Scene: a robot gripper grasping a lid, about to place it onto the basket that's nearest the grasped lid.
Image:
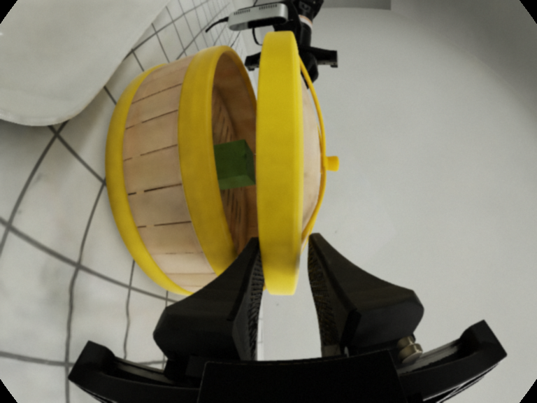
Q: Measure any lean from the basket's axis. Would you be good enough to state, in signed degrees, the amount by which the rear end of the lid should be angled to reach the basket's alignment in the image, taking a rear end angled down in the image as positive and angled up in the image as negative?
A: -8°
